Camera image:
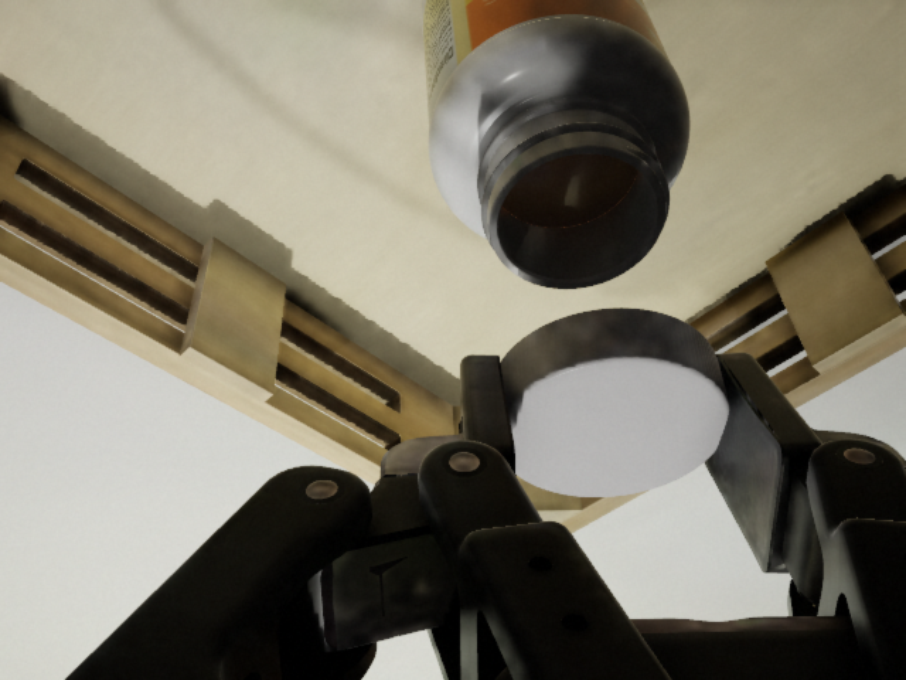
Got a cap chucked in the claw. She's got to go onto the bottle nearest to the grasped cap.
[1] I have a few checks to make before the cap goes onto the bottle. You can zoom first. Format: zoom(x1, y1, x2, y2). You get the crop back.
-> zoom(340, 50, 800, 510)
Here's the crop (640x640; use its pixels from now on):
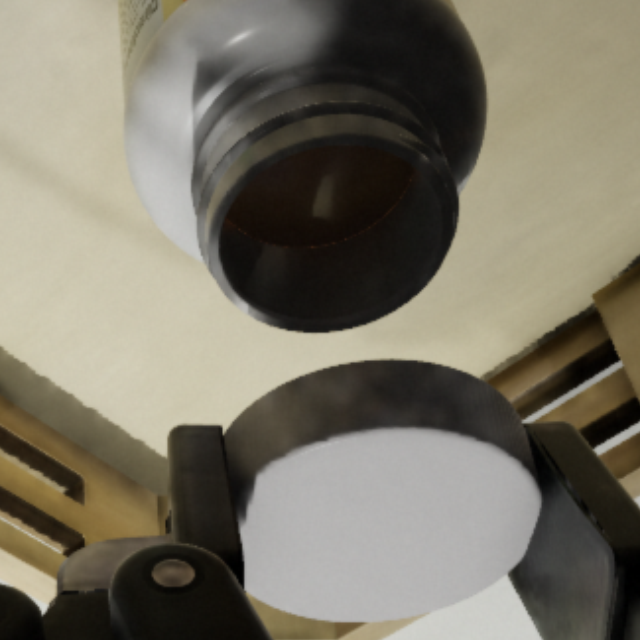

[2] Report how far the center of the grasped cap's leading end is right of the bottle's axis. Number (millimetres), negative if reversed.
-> -2.1

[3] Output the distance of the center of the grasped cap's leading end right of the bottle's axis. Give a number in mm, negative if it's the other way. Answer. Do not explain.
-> -2.1
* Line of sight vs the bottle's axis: 38°
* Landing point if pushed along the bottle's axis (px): (330,304)
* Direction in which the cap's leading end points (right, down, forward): [-0.02, -0.74, 0.67]
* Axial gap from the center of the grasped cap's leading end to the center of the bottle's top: 32.8 mm

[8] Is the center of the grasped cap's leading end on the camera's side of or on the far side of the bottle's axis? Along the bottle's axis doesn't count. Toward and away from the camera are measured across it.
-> Far side

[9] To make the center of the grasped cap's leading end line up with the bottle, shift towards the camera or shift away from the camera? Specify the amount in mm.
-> Towards, 11.6 mm

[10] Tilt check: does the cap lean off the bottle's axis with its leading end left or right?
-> Right

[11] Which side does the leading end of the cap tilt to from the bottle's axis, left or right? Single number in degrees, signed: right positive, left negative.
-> 3
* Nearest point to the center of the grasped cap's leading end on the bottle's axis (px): (369,402)

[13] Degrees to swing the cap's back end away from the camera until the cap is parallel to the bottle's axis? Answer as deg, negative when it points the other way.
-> -3
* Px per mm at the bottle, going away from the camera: 5.6
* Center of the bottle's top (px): (330,241)
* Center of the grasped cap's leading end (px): (367,467)
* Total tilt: 4°
